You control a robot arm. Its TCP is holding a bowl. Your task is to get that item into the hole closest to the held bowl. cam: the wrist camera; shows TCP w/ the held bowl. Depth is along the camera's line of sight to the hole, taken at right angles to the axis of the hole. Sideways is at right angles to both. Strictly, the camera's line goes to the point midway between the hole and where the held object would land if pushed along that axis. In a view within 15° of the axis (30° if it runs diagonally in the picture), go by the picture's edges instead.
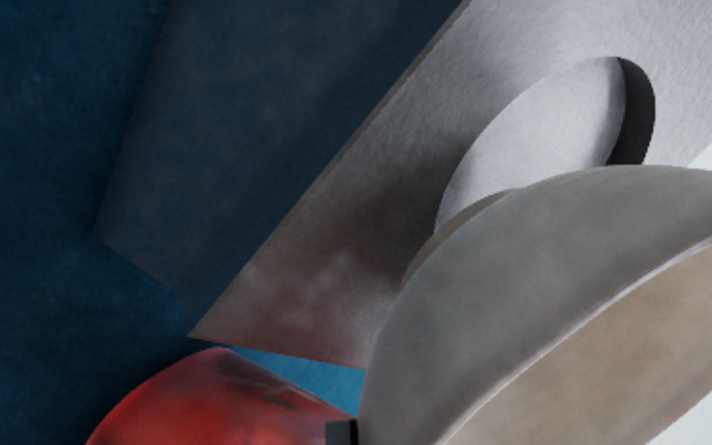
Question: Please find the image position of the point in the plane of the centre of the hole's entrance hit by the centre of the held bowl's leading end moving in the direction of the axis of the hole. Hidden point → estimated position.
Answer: (462, 245)
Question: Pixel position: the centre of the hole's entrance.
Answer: (548, 188)
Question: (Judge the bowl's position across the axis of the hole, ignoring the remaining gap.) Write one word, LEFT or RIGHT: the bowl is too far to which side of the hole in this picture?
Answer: LEFT
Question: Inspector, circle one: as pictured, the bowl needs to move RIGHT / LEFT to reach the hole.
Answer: Right
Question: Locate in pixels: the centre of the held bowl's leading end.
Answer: (480, 267)
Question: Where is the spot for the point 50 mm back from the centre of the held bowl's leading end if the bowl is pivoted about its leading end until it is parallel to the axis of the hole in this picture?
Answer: (597, 411)
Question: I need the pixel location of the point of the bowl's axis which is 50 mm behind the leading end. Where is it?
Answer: (598, 411)
